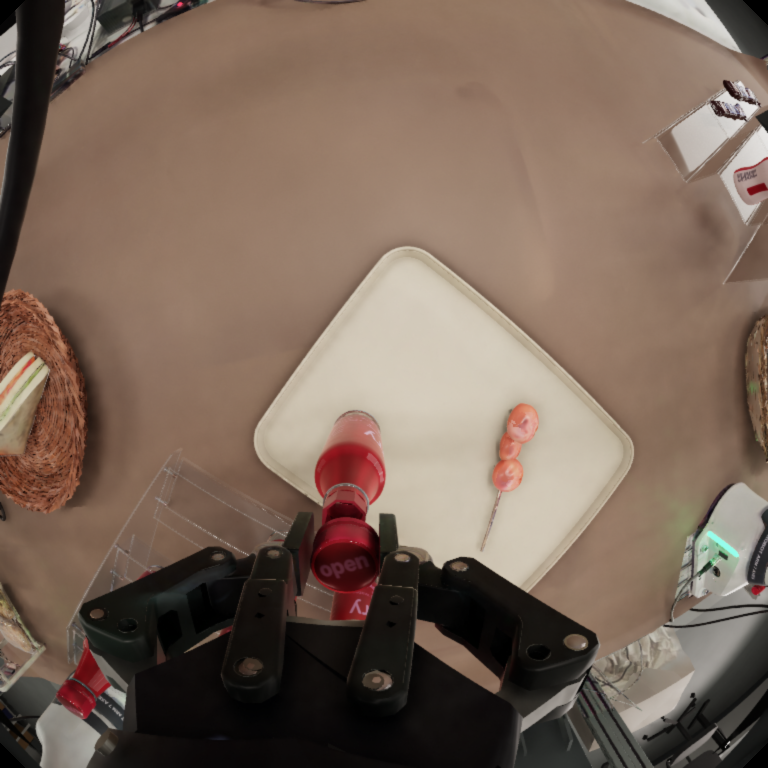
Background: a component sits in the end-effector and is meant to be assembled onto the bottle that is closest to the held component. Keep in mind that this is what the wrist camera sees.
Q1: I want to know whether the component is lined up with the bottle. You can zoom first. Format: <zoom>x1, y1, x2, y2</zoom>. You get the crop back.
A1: <zoom>290, 470, 420, 600</zoom>
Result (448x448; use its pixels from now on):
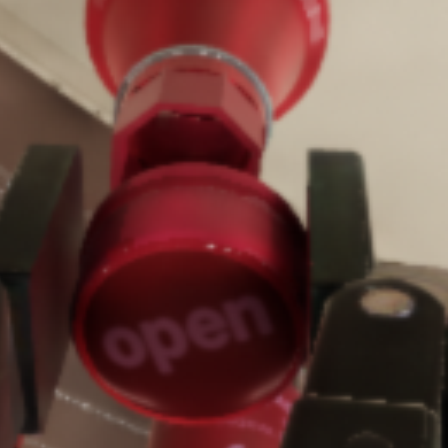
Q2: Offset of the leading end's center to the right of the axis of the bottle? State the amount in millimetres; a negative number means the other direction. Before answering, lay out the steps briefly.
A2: Leading end at (197, 263), bottle at (185, 170)
Gap along the axis ≈ 30.9 mm
Pushed straight on, it lands at (208, 156)
Its miss has a component of 21.5 px to the right
Scale that way ≈ 6.7 px/mm
Offset = 21.5 / 6.7 = 3.2 mm
So: +3.2
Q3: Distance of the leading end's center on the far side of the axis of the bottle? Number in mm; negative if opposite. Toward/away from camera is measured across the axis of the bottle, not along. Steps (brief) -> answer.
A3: Leading end at (197, 263), bottle at (185, 170)
Gap along the axis ≈ 30.9 mm
Pushed straight on, it lands at (208, 156)
Its miss has a component of 17.3 px nearer to the camera
Scale that way ≈ 5.82 px/mm
Offset = 17.3 / 5.82 = 3.0 mm
So: -3.0
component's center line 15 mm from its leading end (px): (190, 326)
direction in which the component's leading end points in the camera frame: [-0.04, -0.09, 1.00]
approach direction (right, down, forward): [-0.04, -0.10, 0.99]
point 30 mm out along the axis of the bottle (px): (170, 275)
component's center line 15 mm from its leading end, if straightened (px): (190, 328)
